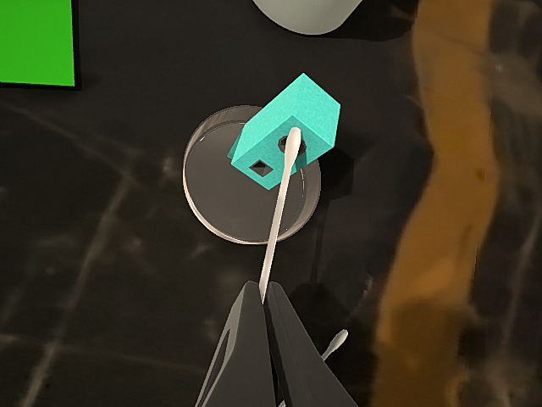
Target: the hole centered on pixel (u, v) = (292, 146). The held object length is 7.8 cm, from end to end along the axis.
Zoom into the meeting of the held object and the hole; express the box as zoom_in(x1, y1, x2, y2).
zoom_in(240, 100, 380, 240)
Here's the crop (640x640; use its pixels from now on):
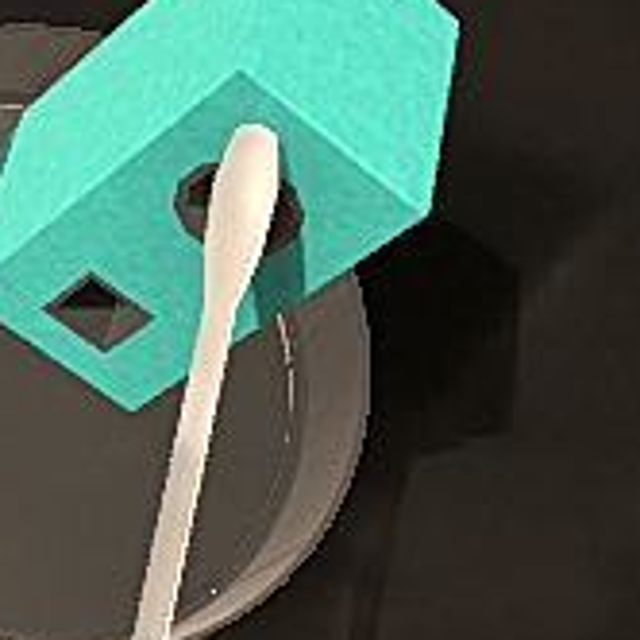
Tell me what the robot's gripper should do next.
Swing the held object's back end 16 degrees toward the camera, pivoting on its leading end. Move the held object 9 mm away from the camera. Then push it straight in.
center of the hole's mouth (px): (238, 210)
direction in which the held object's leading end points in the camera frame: [0.20, -0.91, 0.37]
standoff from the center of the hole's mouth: 0 mm
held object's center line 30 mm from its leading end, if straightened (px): (186, 422)
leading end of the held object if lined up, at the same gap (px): (238, 211)
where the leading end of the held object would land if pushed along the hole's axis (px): (259, 123)
